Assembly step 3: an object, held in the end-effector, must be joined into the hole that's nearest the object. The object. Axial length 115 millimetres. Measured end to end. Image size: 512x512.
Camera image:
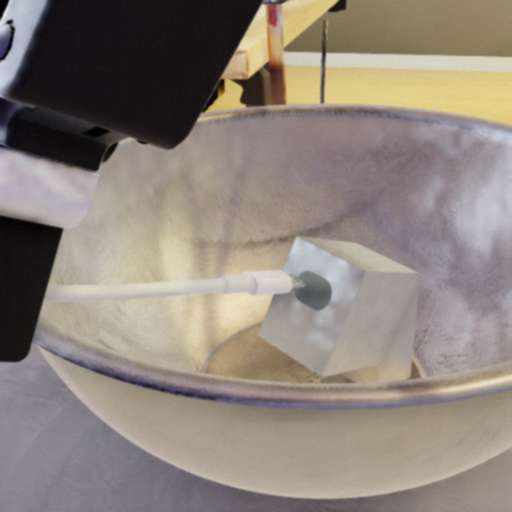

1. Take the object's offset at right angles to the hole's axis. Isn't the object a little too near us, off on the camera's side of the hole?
No
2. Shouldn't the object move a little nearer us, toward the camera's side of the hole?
Yes
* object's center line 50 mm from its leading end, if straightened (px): [186, 278]
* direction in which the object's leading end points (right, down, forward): [0.77, -0.01, 0.63]
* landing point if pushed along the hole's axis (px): [300, 280]
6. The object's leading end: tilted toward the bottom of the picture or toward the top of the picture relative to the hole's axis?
up
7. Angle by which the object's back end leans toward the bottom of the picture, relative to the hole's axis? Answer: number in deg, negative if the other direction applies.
2
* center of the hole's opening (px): [312, 290]
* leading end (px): [299, 280]
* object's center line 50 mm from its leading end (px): [151, 286]
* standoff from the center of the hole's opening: 0.6 mm
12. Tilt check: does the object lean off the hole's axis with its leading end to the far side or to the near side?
near side
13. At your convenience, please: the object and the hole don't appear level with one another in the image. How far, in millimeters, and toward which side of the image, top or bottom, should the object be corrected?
Toward the bottom, 2.9 mm
